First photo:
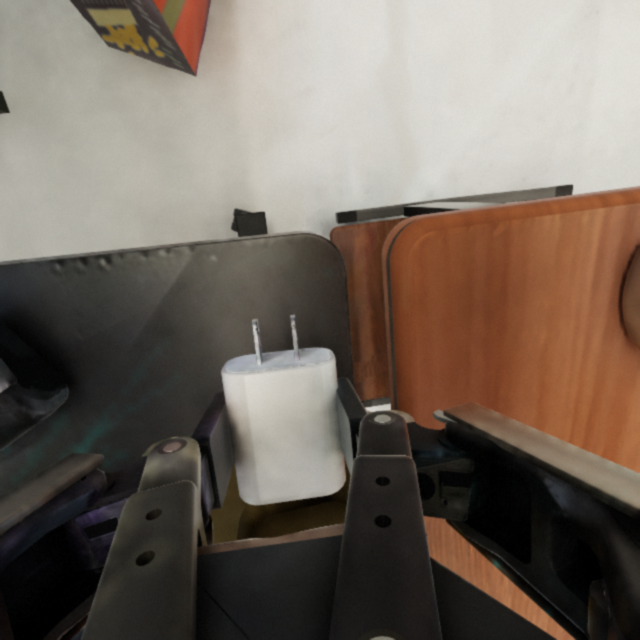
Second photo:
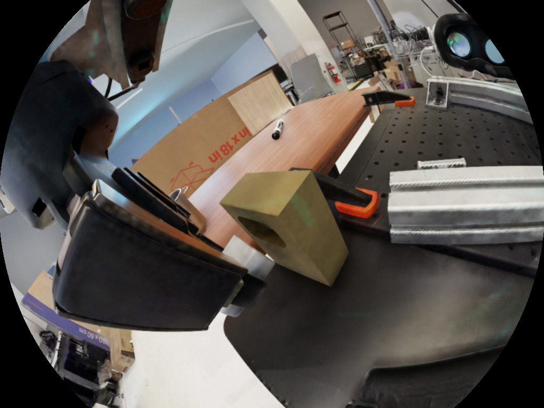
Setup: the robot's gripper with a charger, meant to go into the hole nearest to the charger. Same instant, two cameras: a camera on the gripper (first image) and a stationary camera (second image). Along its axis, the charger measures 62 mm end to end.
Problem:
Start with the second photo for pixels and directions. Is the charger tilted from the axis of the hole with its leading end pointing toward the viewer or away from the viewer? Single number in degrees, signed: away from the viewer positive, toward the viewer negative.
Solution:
-11
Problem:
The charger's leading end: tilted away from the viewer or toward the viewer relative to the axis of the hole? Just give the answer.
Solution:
Toward
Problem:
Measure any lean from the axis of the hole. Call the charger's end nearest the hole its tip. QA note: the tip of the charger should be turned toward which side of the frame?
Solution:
Right
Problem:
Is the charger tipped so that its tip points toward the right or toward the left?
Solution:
Its tip points toward the left.
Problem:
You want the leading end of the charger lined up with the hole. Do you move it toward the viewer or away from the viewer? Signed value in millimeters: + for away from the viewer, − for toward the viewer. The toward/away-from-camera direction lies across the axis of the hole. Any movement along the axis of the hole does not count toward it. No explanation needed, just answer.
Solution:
-5.0
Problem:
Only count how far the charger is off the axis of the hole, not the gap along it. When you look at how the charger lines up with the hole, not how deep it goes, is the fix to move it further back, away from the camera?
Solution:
No
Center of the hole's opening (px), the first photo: (295, 516)
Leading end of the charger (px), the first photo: (293, 480)
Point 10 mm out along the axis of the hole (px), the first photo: (289, 496)
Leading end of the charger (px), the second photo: (253, 248)
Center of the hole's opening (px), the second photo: (260, 231)
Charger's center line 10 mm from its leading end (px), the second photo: (246, 259)
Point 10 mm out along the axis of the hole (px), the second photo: (252, 242)
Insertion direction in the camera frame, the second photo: [0.56, -0.72, 0.40]
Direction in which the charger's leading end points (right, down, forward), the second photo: [0.55, -0.80, 0.23]
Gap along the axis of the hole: 11.3 mm
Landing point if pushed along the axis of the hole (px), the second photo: (263, 235)
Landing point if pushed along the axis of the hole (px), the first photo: (299, 503)
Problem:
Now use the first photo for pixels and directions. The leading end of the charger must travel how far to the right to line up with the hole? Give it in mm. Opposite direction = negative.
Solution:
-2.9
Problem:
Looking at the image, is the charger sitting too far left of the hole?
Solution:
No
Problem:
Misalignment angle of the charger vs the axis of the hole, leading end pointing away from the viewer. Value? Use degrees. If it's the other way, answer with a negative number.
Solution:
-8
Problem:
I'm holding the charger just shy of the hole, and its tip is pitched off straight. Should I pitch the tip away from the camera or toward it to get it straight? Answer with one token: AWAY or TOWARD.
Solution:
AWAY
